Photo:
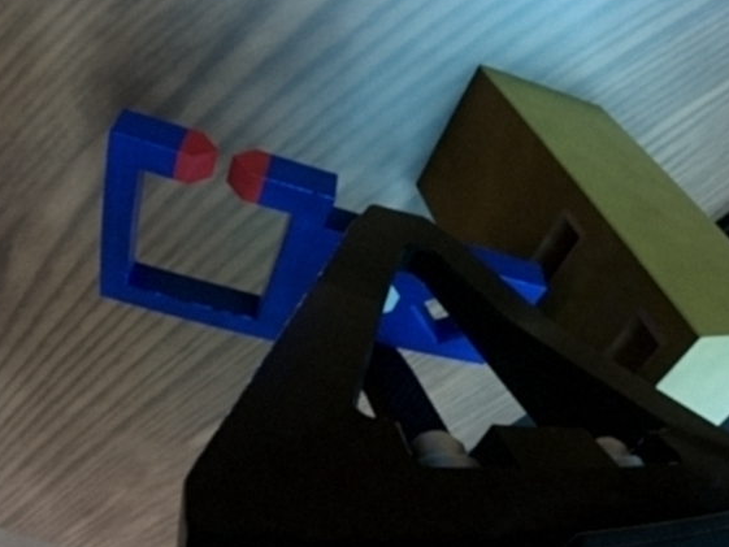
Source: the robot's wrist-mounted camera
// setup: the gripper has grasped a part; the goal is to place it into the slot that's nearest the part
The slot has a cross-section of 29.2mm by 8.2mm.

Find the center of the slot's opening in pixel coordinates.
(537, 273)
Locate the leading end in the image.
(510, 317)
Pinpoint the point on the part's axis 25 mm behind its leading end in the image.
(404, 292)
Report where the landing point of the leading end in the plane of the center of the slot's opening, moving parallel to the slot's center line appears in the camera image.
(535, 318)
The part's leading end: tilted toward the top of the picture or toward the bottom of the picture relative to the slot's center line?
Down
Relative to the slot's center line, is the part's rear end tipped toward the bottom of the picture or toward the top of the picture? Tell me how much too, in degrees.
10° up
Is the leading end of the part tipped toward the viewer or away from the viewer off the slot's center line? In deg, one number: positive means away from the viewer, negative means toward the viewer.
-11
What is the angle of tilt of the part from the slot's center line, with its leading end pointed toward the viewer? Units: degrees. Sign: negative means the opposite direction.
11
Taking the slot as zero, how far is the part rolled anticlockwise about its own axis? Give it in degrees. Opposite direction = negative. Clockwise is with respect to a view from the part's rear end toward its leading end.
-6
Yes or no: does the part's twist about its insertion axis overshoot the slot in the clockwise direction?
Yes
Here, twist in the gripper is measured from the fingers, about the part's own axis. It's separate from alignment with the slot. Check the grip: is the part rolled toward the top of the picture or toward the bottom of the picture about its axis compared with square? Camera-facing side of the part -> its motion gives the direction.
Down
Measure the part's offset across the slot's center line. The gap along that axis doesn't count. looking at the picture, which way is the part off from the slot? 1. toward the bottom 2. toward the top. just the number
1
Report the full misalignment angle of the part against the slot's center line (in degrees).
15
